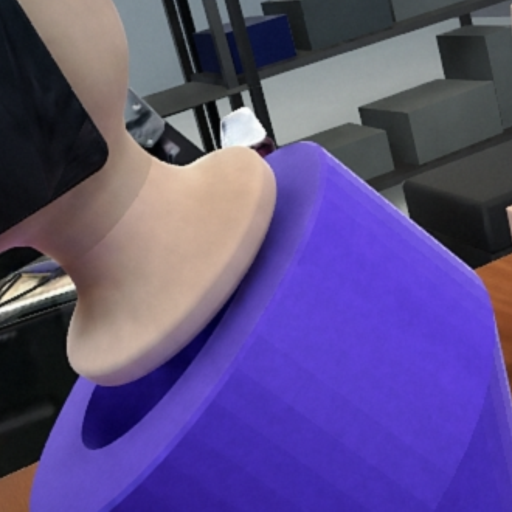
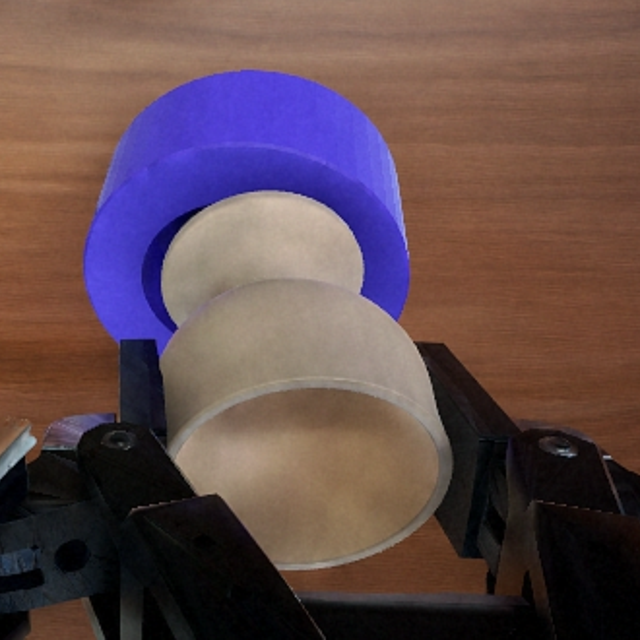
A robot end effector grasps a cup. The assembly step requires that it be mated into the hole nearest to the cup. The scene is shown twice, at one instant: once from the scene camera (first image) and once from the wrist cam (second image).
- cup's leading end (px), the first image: (180, 270)
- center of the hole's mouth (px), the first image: (169, 322)
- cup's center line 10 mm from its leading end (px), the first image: (130, 229)
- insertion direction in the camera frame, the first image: [0.77, 0.60, 0.22]
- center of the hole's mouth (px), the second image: (239, 284)
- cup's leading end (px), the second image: (259, 271)
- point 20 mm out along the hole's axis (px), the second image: (234, 345)
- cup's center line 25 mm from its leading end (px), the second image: (274, 350)
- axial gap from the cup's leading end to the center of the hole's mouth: 4.3 mm
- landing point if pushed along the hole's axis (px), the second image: (259, 259)
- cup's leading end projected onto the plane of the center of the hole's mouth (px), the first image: (202, 286)
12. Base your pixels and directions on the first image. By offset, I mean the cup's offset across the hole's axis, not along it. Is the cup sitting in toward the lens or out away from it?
in
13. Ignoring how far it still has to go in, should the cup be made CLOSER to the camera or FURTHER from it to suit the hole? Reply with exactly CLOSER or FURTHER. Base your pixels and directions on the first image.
FURTHER
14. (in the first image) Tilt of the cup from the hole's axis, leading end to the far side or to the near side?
far side
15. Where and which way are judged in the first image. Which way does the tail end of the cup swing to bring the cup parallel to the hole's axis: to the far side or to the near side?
far side
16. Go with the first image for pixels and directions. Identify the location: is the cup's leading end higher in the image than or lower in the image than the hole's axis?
higher
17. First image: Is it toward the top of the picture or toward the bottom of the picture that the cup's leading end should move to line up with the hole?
down
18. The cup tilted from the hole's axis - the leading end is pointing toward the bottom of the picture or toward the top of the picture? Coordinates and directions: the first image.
down
